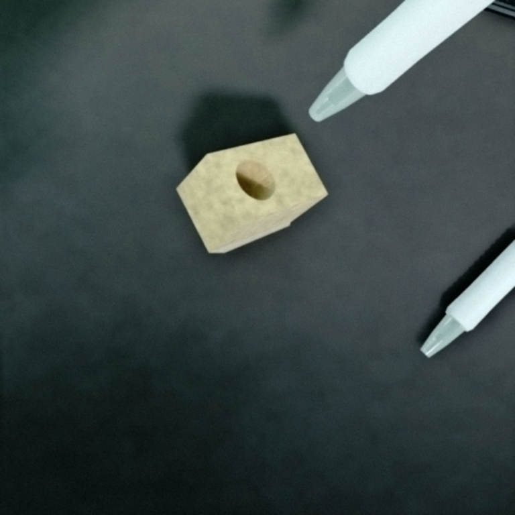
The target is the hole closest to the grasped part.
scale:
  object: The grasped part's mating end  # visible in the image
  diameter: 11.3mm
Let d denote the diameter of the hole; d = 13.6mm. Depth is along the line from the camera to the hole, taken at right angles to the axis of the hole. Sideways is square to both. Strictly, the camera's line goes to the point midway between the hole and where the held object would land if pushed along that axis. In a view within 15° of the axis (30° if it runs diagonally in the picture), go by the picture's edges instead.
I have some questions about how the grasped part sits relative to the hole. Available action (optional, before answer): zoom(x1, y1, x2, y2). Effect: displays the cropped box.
zoom(200, 0, 430, 230)
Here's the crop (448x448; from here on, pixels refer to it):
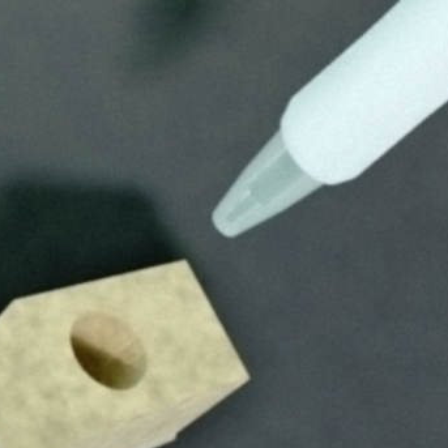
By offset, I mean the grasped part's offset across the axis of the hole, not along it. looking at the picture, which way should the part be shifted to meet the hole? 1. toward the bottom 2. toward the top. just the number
1
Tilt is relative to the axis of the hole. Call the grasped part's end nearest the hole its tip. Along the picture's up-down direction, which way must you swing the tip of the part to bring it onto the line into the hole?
Downward
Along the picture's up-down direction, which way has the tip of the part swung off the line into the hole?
Upward
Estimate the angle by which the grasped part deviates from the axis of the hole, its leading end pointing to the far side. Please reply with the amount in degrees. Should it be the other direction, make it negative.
0
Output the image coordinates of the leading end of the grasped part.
(225, 222)
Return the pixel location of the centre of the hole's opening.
(109, 349)
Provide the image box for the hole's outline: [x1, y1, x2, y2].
[69, 309, 146, 390]
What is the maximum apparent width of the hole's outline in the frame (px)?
91 px
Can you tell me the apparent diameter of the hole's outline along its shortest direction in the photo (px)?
64 px
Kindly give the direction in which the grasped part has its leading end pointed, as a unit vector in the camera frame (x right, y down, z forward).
[-0.55, 0.35, 0.76]
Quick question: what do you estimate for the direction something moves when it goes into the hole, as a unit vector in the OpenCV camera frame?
[-0.52, 0.37, 0.77]
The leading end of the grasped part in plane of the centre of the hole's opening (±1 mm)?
No
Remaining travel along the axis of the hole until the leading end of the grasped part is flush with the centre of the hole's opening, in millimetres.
30.5 mm
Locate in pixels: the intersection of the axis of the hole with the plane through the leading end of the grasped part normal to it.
(230, 238)
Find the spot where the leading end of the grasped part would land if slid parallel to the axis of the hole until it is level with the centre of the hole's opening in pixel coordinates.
(105, 335)
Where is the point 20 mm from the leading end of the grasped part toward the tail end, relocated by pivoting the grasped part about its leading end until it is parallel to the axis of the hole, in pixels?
(327, 126)
